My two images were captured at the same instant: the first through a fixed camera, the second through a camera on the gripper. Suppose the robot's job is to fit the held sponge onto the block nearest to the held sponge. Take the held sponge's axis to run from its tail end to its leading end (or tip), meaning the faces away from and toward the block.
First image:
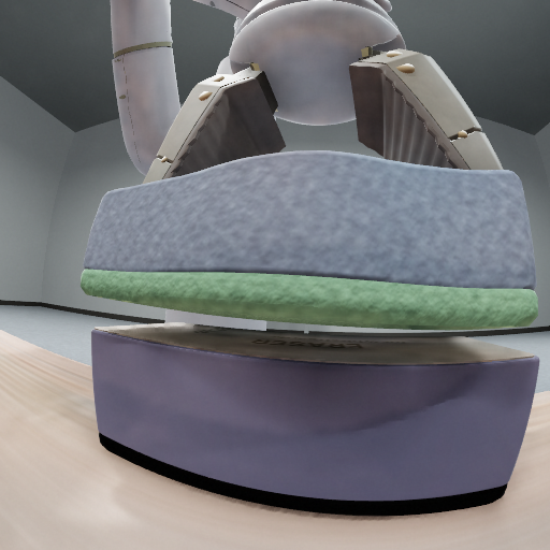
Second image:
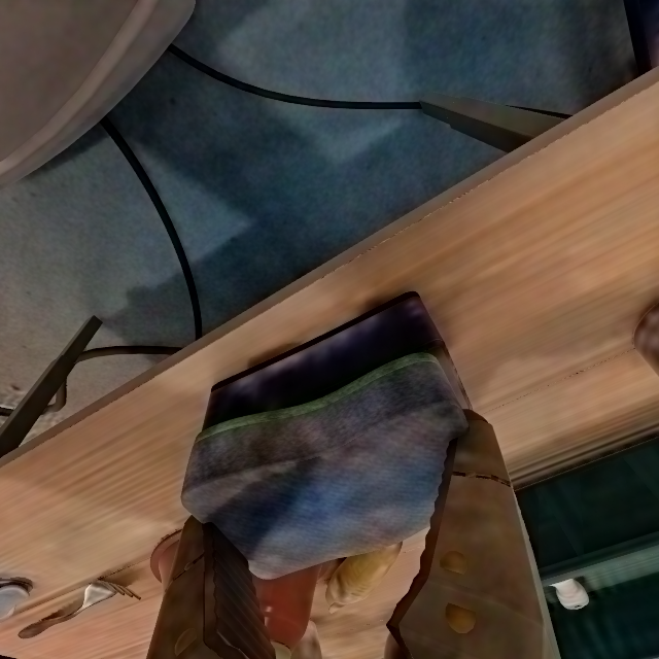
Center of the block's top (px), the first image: (305, 342)
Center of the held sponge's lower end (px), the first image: (301, 322)
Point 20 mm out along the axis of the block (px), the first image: (308, 277)
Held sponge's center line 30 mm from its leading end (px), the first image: (308, 226)
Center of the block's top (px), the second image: (337, 431)
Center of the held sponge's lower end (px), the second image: (338, 445)
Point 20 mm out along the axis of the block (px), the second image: (341, 467)
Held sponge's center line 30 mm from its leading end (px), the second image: (344, 501)
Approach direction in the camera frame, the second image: [-0.09, -0.58, 0.81]
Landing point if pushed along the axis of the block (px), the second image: (337, 434)
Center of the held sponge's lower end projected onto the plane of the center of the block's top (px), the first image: (300, 342)
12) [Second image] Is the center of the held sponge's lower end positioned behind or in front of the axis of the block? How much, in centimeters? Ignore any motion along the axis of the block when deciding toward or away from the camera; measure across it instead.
Behind, 0.28 cm
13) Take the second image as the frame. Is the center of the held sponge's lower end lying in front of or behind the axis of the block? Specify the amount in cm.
Behind, 0.28 cm
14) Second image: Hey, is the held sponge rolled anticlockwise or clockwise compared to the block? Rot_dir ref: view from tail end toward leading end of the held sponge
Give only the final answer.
Clockwise
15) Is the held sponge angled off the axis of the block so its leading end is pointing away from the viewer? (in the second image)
Yes
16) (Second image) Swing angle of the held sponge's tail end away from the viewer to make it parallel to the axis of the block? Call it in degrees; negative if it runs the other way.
5
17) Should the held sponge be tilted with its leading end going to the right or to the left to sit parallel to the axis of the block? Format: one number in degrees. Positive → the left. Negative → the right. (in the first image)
-2
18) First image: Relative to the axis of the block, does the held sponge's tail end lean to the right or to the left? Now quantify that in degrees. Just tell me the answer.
Right, 2°
